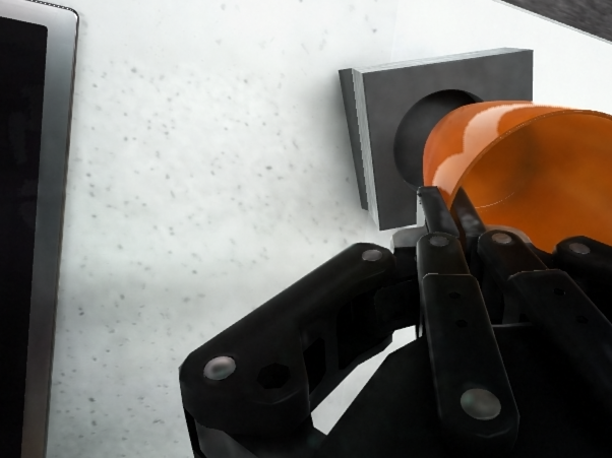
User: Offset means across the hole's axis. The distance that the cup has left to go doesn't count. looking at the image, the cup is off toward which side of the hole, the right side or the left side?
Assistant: the right side
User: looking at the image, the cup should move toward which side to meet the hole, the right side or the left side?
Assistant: the left side
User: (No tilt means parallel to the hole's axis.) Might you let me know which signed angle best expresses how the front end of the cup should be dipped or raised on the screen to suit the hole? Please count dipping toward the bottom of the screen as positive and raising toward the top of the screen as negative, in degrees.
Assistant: +4°
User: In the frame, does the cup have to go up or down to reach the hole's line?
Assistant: It has to go down in the frame.
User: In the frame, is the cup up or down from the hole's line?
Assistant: It's up from the line in the frame.
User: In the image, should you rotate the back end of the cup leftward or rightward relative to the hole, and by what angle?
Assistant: Rightward, 2°
